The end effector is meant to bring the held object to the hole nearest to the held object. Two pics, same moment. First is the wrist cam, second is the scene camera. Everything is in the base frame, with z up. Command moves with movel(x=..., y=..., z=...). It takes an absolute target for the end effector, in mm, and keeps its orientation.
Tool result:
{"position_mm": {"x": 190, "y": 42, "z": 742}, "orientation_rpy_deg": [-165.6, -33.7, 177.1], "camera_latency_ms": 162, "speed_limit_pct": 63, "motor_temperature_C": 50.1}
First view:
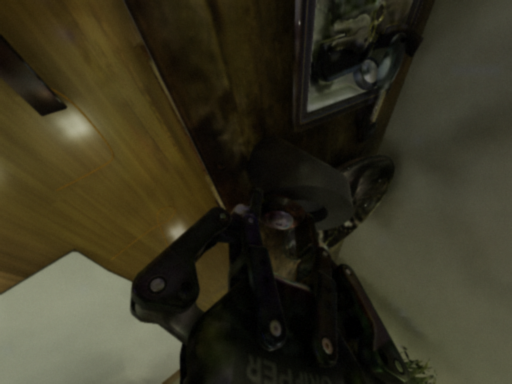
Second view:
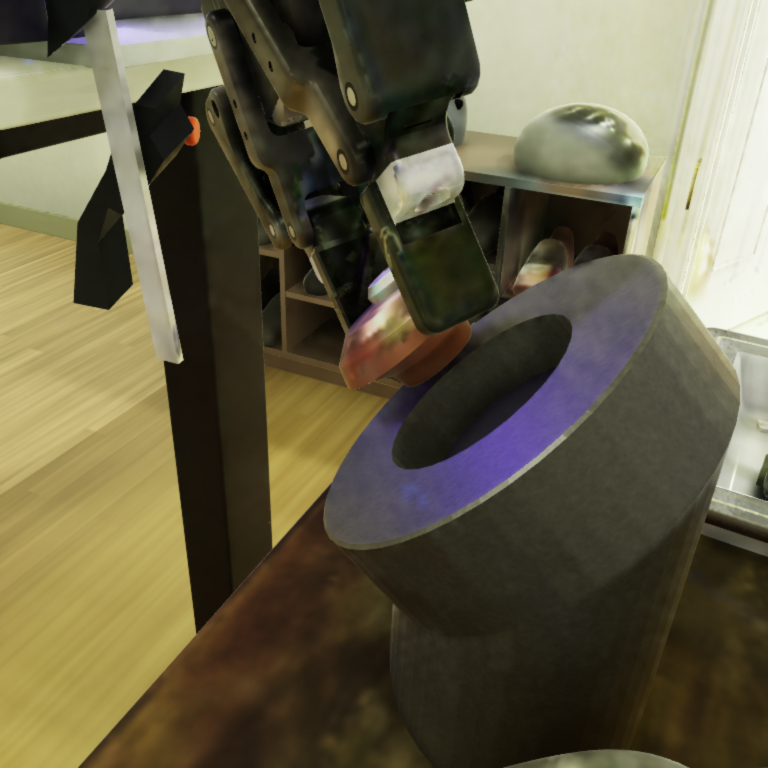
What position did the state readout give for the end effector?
{"x": 190, "y": 42, "z": 742}
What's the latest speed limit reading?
63%
